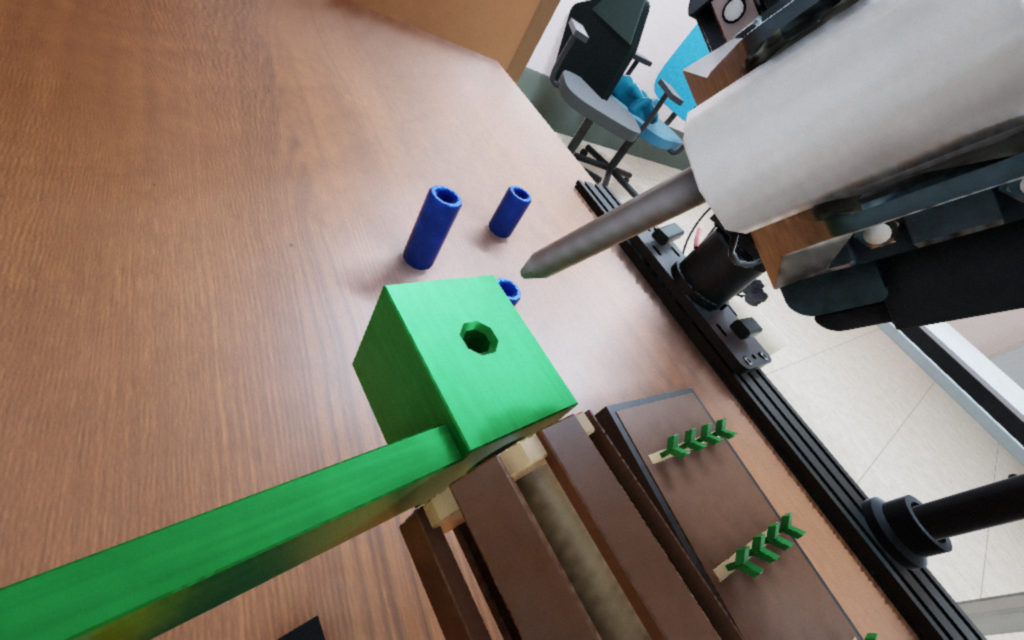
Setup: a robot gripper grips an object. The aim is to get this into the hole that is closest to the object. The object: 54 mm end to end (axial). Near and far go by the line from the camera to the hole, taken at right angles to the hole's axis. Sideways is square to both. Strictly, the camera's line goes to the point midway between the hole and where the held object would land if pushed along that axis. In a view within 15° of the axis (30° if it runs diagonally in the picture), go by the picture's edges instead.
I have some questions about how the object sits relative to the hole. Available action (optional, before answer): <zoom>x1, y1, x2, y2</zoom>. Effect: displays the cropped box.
<zoom>340, 40, 780, 480</zoom>
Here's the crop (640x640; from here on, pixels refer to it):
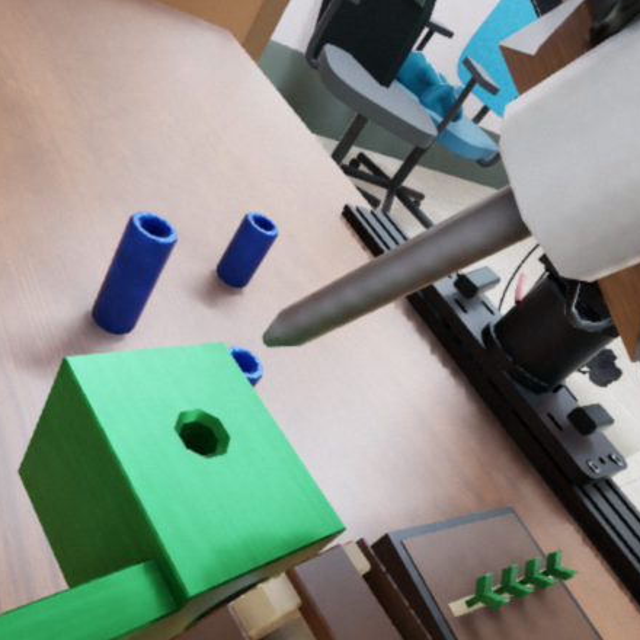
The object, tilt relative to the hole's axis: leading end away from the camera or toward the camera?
Away
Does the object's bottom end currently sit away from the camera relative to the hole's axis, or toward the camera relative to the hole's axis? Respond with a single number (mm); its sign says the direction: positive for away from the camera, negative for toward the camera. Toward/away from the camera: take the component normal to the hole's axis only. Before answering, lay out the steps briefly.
Leading end at x=266, y=340, hole at x=202, y=433
Gap along the axis ≈ 19.5 mm
Pushed straight in, it lands at x=197, y=439
Its miss has a component of 8.2 px toward the camera
Scale that way ≈ 5.16 px/mm
Offset = 8.2 / 5.16 = 1.6 mm
=> -1.6
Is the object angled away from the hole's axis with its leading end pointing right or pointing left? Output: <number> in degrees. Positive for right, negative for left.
-21
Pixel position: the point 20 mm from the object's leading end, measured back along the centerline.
x=414, y=265
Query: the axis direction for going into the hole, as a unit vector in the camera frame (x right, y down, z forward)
[-0.46, 0.61, 0.64]
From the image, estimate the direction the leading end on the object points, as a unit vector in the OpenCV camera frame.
[-0.66, 0.27, 0.70]
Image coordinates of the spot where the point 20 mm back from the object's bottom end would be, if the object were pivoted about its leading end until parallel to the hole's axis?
x=369, y=194
